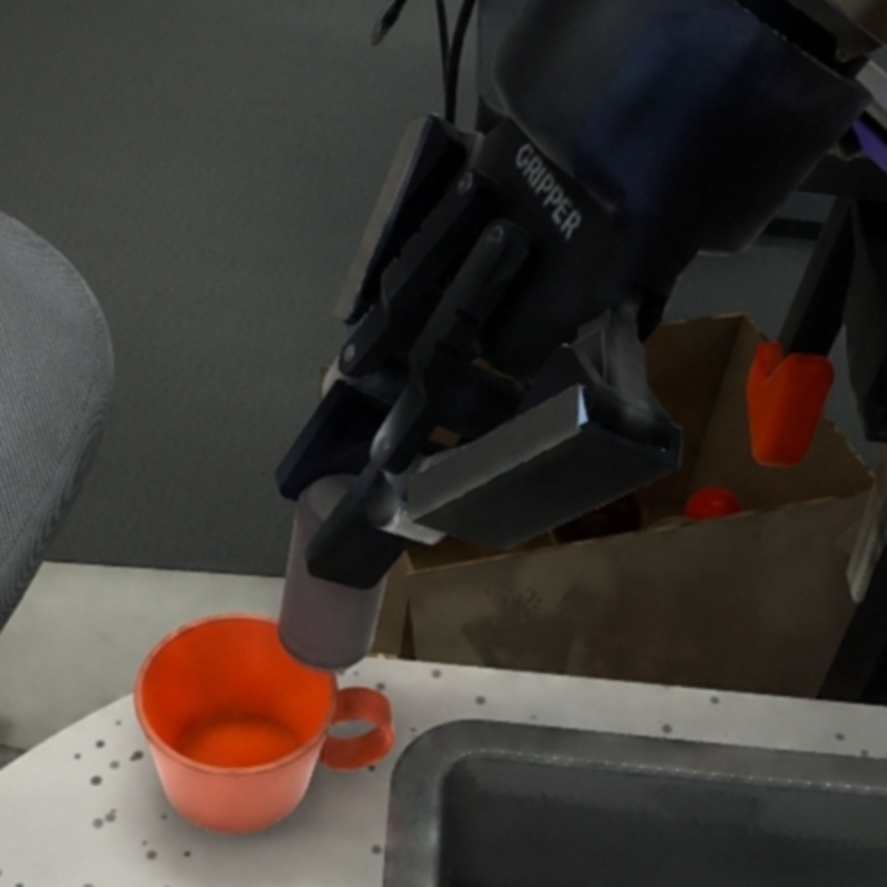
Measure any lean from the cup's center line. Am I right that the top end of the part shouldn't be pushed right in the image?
Yes
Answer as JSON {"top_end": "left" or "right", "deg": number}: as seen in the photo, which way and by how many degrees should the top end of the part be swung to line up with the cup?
{"top_end": "left", "deg": 5}
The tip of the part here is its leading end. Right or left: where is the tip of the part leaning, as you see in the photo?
left
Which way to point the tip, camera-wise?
Away from the camera.
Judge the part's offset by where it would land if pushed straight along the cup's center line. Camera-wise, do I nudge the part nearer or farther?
nearer
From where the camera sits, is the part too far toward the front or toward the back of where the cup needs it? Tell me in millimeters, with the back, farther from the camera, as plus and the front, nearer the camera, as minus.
+11.5 mm
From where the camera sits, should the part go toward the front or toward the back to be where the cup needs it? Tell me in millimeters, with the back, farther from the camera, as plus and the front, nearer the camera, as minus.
-11.5 mm
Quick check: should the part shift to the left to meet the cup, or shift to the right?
It should shift to the left.
